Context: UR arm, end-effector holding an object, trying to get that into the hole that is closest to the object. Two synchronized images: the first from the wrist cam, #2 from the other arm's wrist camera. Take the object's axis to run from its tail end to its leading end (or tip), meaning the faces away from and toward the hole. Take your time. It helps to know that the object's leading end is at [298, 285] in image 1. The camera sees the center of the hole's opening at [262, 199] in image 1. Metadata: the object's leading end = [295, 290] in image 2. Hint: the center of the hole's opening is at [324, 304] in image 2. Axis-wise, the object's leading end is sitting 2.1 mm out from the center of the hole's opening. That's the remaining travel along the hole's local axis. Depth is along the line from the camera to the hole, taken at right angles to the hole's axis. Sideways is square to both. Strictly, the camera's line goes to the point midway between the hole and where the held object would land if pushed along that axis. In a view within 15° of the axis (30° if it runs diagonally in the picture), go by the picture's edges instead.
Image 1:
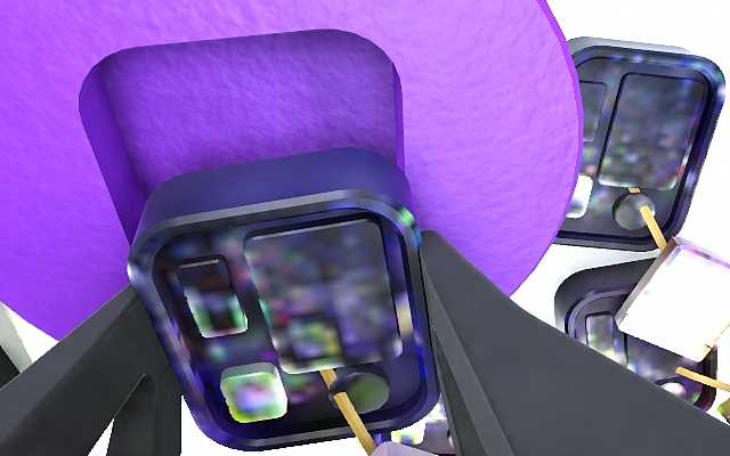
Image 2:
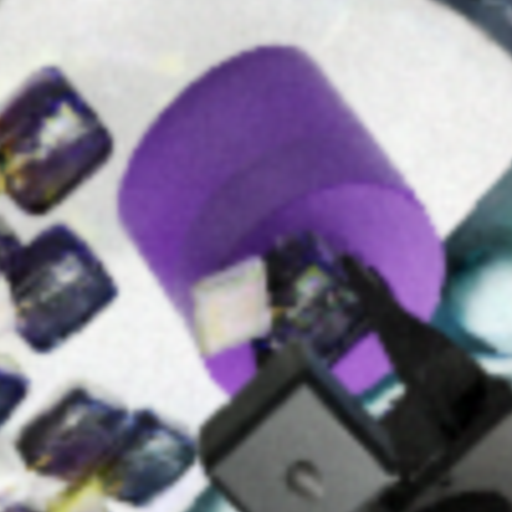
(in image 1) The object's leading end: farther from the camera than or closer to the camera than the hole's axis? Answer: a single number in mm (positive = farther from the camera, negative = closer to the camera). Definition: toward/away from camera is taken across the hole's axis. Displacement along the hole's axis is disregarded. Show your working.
Image 1: leading end at [298, 285], hole at [262, 199]
Image 2: leading end at [295, 290], hole at [324, 304]
Let g be the gap along the axis, d the offset away from image 1's camera, and s the offset to the right in image 1
s ≈ 5.9 mm
In image 1 it looks 13.5 mm out along the axis: 0.62 g + 0.78 d - 0.03 s = 13.5
In image 2 it looks -8.8 mm out along the axis: 0.76 g - 0.66 d + 0.02 s = -8.8
Solving: g = 2.1 mm, d = 15.9 mm
Answer: 15.9

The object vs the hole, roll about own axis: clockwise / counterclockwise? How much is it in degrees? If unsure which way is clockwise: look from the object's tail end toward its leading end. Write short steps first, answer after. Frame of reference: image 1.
Across its leading end, its midline runs from [177, 305] to [421, 266]
Matched to the hole, that would run from [175, 298] to [422, 273]
So it's rolled about 4° counterclockwise
Answer: 4 degrees counterclockwise

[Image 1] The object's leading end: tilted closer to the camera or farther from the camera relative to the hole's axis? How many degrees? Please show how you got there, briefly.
If it were straight, the object would be seen about 45° from end-on
It's seen about 40° from end-on
Its tail end leans 45 - 40 = 5° closer to the camera, so its leading end points farther from the camera
Answer: 5 degrees farther

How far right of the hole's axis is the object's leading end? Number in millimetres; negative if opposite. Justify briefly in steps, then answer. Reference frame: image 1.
Leading end at [298, 285], hole at [262, 199]
Gap along the axis ≈ 2.1 mm
Pushed straight in, it lands at [298, 276]
Its miss has a component of 37.8 px right
Scale that way ≈ 6.46 px/mm
Offset = 37.8 / 6.46 = 5.9 mm
Answer: 5.9

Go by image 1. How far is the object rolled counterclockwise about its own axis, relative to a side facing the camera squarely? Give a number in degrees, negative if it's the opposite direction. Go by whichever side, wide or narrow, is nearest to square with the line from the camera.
12

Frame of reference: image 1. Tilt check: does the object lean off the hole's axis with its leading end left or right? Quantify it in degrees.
1 degree right

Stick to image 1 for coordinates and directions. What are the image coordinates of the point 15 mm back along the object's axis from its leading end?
[297, 353]

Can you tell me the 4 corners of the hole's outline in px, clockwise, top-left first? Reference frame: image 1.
[55, 54], [399, 21], [409, 303], [162, 329]

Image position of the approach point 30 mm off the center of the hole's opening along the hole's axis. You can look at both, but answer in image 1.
[254, 360]

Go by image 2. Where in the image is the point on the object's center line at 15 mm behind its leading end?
[315, 324]

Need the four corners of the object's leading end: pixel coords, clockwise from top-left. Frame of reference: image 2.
[297, 217], [372, 277], [293, 358], [215, 303]

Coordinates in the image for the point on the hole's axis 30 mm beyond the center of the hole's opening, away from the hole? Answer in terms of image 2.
[360, 369]

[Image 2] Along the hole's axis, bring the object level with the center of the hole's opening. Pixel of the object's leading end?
[293, 285]

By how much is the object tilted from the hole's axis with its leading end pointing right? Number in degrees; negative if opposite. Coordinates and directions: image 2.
-1

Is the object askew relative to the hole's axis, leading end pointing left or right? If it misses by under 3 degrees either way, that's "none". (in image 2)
none

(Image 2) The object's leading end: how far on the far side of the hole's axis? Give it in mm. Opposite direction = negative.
-15.7

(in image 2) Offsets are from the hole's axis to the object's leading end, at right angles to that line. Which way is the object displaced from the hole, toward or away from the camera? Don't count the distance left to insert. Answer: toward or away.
toward
